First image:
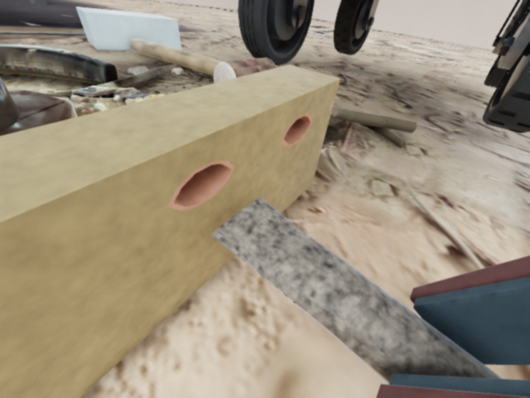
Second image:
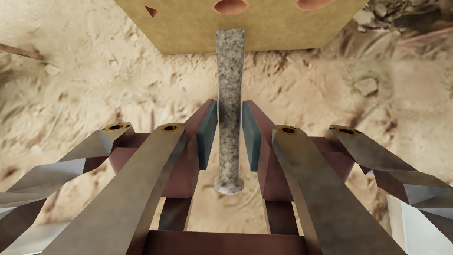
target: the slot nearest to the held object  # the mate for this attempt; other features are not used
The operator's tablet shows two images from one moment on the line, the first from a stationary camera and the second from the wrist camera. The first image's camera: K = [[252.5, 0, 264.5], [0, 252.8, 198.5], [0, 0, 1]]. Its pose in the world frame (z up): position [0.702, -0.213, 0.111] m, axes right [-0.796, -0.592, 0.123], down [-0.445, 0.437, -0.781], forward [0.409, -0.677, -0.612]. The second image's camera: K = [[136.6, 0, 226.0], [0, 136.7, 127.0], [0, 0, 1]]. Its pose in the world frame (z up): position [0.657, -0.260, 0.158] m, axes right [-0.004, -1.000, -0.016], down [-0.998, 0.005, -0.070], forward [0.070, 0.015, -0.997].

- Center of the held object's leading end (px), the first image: (237, 214)
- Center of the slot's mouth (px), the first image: (205, 184)
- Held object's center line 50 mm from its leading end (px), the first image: (375, 325)
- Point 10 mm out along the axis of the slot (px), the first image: (226, 197)
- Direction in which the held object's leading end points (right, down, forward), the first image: [-0.76, -0.57, 0.32]
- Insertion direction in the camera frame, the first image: [-0.80, -0.45, 0.41]
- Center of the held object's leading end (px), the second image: (230, 29)
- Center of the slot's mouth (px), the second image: (230, 6)
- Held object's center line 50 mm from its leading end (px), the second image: (229, 94)
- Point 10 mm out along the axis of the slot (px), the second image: (230, 18)
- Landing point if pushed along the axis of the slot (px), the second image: (230, 11)
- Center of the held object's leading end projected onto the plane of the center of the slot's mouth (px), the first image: (205, 193)

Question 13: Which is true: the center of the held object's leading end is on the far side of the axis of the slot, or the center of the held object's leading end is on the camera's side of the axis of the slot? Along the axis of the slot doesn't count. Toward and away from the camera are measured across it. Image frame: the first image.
Far side

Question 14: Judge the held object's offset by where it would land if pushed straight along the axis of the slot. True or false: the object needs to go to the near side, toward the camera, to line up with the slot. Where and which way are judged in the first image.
True

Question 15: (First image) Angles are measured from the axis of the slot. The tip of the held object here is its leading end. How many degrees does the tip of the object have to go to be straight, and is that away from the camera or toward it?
6°, away from the camera

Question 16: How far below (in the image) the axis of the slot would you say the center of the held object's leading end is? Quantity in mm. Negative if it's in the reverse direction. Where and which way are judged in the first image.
+2.7

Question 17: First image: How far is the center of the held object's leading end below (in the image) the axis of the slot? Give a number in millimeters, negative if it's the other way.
+2.7

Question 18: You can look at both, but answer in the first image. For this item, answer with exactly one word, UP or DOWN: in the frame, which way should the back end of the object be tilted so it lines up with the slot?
UP
